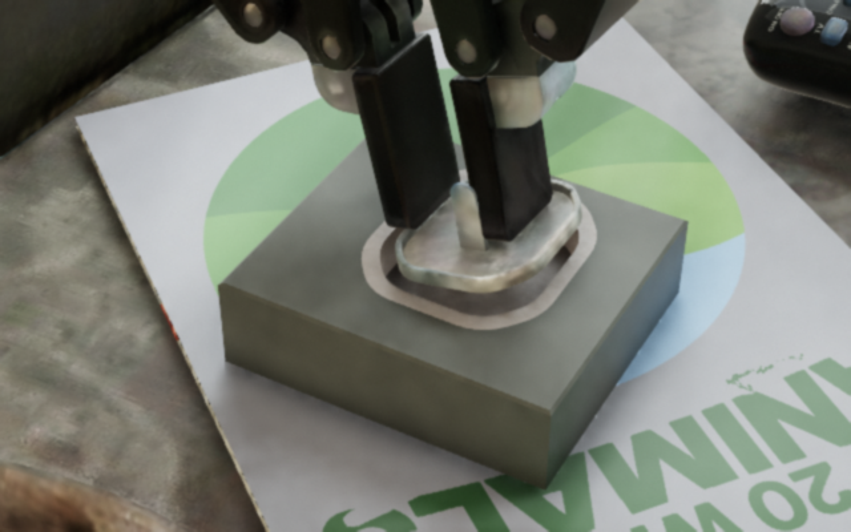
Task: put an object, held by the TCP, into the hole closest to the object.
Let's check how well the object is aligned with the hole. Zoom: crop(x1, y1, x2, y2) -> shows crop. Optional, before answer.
crop(300, 100, 650, 450)
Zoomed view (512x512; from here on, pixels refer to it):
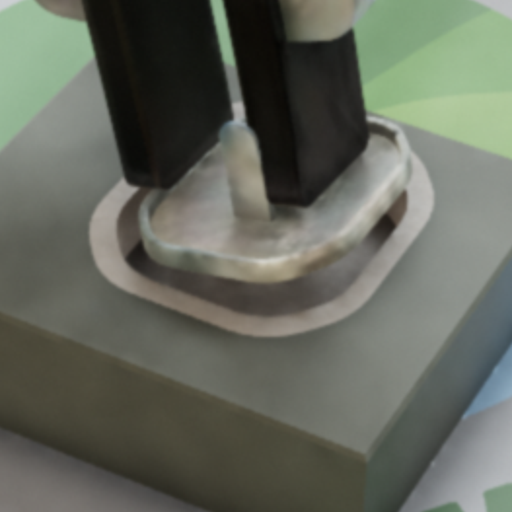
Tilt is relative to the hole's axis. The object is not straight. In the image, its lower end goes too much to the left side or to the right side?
right
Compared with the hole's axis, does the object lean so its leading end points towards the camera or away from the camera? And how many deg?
7° towards
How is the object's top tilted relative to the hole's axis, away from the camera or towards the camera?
Away
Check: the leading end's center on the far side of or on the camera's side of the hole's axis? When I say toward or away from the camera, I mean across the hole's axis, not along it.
Camera's side
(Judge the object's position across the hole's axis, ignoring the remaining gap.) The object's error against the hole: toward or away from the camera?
Toward
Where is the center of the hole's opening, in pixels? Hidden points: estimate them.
(263, 212)
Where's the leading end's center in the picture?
(278, 201)
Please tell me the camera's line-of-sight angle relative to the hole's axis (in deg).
50
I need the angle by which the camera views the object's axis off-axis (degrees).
58
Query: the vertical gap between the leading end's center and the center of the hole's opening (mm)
4.5
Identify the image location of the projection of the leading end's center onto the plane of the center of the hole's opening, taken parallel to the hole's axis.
(277, 225)
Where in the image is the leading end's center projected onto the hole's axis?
(263, 188)
